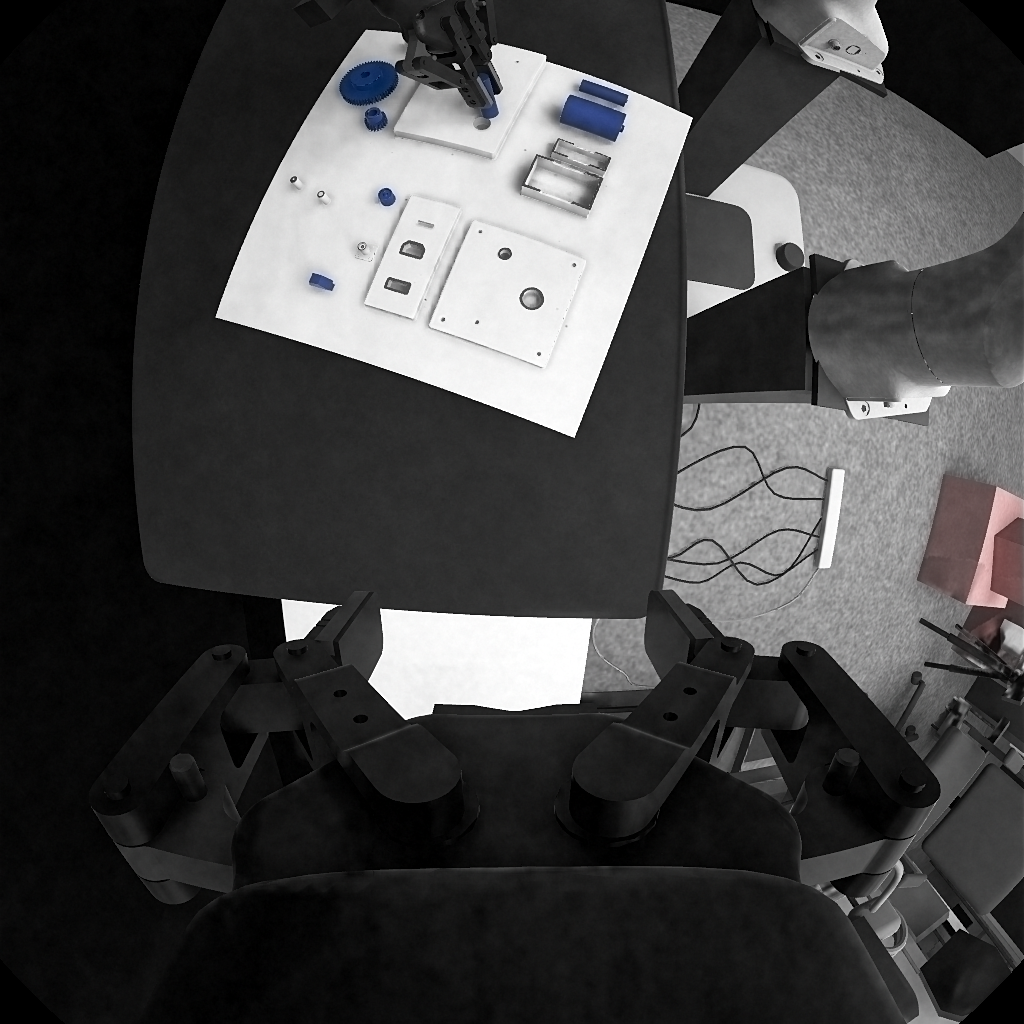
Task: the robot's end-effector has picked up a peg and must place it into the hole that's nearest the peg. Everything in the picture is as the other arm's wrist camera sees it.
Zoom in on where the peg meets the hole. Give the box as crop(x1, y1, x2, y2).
crop(440, 80, 540, 180)
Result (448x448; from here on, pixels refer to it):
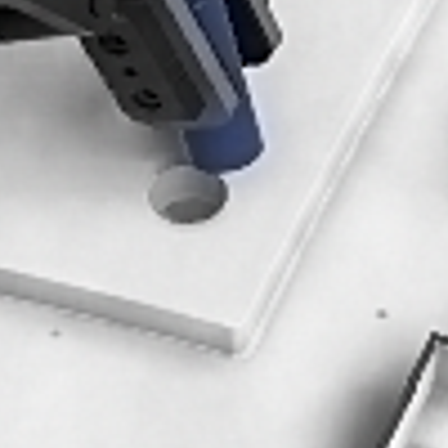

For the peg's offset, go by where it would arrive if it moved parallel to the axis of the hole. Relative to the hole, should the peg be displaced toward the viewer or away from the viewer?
Toward the viewer

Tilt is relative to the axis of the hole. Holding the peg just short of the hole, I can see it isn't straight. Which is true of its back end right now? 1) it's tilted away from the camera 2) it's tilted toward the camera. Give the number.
1

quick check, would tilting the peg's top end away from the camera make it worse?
yes

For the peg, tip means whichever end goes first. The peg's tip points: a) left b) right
b

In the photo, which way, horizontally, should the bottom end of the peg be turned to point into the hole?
Left

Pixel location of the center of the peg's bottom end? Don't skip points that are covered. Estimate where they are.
[226, 152]

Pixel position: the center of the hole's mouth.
[187, 194]

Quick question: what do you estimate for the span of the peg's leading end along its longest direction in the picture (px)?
76 px

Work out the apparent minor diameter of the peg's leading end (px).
44 px

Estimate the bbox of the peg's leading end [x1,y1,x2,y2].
[188, 129, 264, 175]

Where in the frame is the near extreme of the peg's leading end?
[226, 174]

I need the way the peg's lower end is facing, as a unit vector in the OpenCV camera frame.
[0.16, 0.00, 0.99]

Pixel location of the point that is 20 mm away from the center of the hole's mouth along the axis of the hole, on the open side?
[184, 144]

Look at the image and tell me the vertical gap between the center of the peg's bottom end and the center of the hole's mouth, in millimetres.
7.6 mm

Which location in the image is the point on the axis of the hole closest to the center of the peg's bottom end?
[186, 175]

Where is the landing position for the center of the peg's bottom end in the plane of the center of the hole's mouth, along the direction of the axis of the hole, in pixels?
[227, 170]

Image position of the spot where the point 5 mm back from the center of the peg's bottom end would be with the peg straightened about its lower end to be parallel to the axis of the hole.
[226, 139]

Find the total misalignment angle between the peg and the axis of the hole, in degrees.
16°
